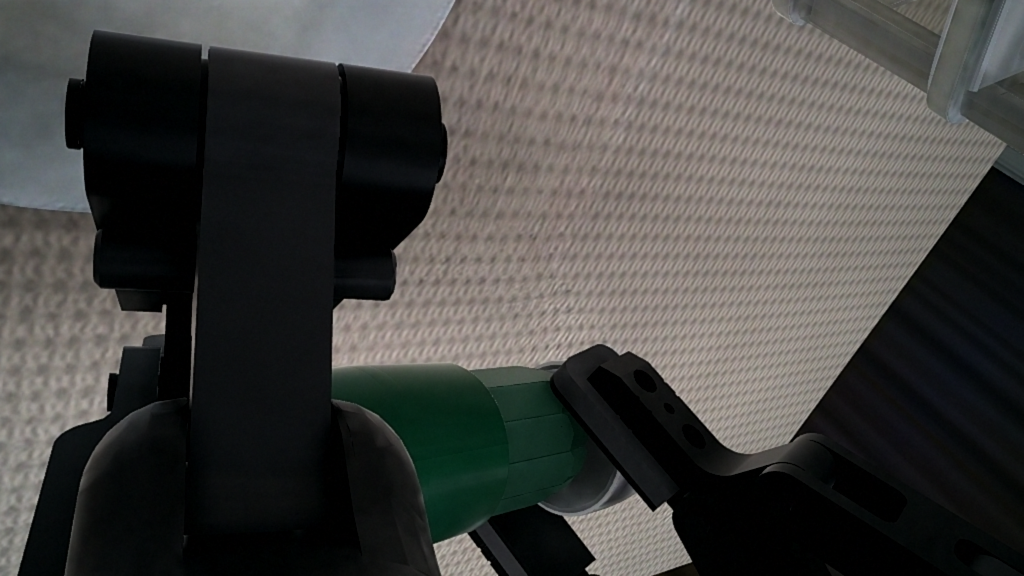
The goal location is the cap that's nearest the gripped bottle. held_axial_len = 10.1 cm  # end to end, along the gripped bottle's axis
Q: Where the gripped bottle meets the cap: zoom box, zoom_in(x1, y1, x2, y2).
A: zoom_in(370, 256, 690, 576)
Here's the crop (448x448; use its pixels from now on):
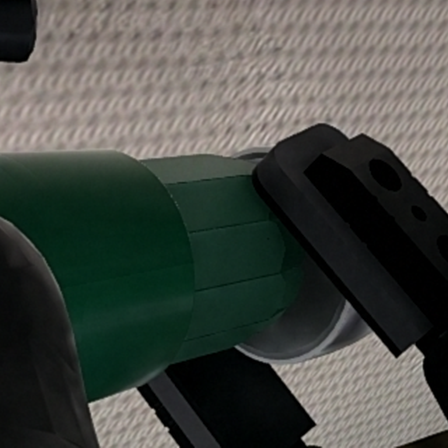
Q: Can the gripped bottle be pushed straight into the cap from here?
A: Not yet. Shift the gripped bottle 2.8 mm down in the image. Then push it straight in.
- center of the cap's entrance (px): (266, 255)
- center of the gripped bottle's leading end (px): (239, 244)
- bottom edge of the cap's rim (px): (285, 353)
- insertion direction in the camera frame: [0.67, 0.00, 0.74]
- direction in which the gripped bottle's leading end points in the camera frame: [0.67, 0.00, 0.74]
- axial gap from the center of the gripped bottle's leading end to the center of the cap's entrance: 6.5 mm
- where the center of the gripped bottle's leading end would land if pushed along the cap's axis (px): (263, 239)
